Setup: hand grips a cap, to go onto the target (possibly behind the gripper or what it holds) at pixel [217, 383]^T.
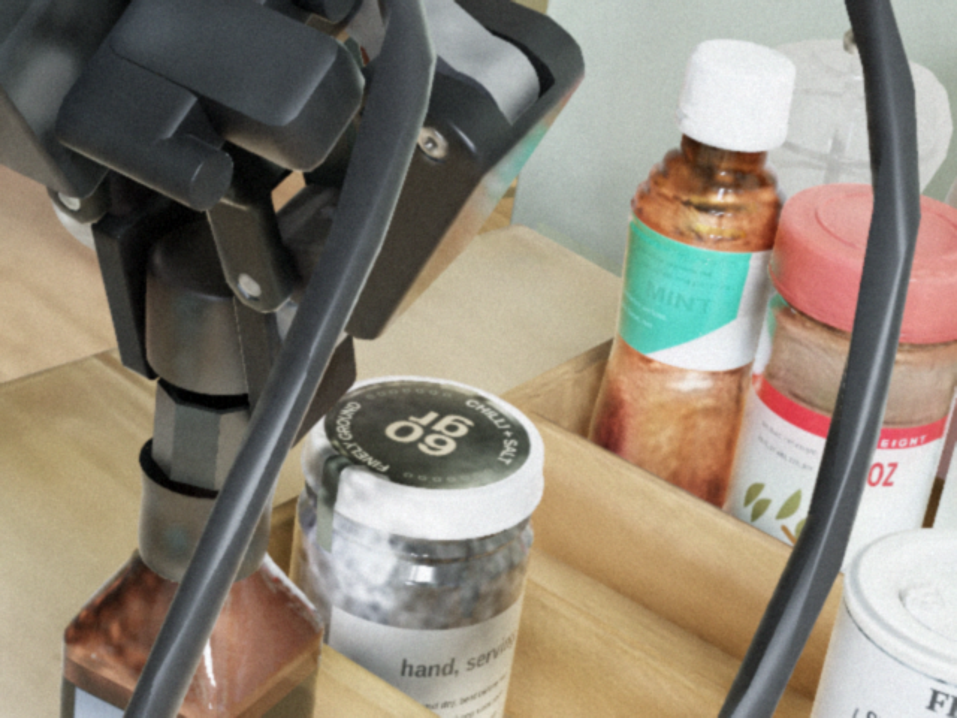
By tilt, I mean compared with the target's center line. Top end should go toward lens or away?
away
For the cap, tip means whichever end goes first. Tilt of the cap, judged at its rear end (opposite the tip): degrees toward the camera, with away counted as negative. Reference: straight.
4.1°
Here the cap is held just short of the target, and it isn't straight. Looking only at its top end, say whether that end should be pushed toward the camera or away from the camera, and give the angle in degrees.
Away from the camera, 4.1°
